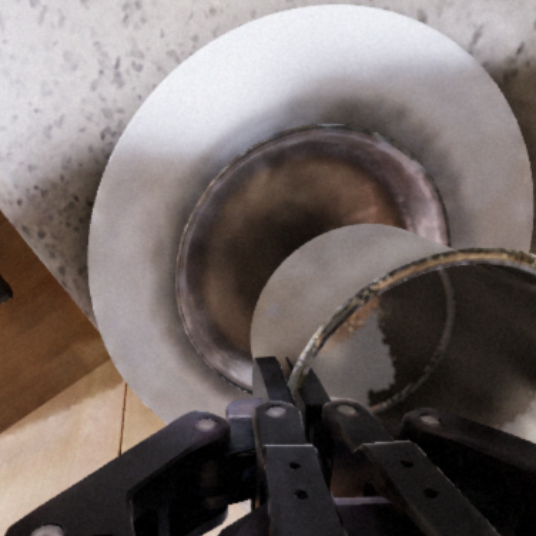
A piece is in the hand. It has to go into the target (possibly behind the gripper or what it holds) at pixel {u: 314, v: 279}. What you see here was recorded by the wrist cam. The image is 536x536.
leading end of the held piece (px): (351, 329)
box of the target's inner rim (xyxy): [180, 130, 446, 398]
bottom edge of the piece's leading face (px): (338, 417)
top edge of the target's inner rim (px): (330, 129)
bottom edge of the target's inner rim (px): (302, 399)
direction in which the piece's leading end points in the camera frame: [-0.06, -0.41, 0.91]
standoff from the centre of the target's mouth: 24.5 mm
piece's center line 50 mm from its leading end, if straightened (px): (403, 375)
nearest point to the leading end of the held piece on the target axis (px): (331, 293)
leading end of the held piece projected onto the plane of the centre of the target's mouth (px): (332, 312)

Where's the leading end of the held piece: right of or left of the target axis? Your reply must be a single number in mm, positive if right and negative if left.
10.9

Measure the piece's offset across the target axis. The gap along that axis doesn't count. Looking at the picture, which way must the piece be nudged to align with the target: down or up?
Up

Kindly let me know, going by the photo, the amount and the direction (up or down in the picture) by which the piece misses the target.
Down, 16.6 mm
